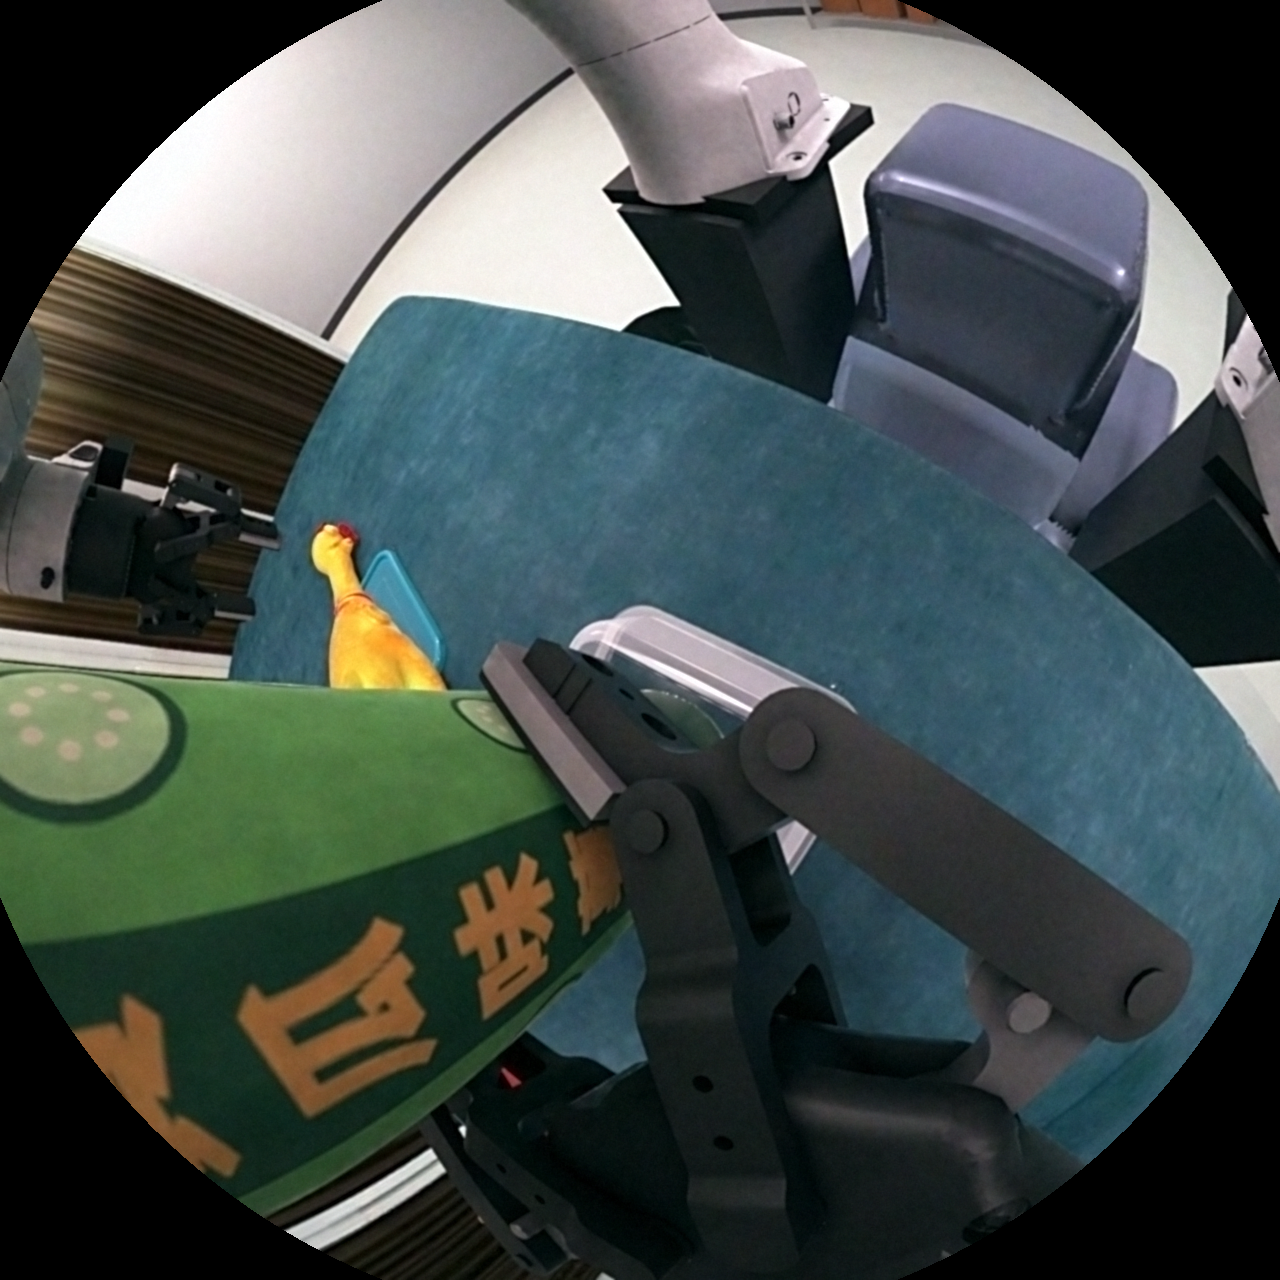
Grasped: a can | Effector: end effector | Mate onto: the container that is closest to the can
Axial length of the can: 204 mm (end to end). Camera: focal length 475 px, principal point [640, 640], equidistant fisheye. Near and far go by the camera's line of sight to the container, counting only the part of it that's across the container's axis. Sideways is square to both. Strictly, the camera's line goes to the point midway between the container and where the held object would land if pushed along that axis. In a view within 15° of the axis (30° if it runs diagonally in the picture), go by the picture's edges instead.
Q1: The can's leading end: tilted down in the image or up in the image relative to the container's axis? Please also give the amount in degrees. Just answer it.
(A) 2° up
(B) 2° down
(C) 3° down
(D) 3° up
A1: A
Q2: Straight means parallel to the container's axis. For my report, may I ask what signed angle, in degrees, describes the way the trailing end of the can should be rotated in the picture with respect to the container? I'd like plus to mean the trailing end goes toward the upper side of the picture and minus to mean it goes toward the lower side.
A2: +2°
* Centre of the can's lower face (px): [650, 774]
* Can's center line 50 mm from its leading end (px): [589, 802]
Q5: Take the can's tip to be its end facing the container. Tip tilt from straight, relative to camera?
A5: 5° away from the camera.
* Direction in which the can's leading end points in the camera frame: [0.37, 0.10, 0.93]
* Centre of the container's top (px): [647, 771]
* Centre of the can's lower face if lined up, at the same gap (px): [640, 774]
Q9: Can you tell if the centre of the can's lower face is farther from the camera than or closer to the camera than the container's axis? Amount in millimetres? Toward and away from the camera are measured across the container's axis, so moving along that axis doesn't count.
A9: Closer, 3.6 mm
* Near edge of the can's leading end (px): [727, 743]
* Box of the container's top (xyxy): [514, 619, 826, 925]
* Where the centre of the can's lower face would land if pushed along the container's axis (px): [656, 772]
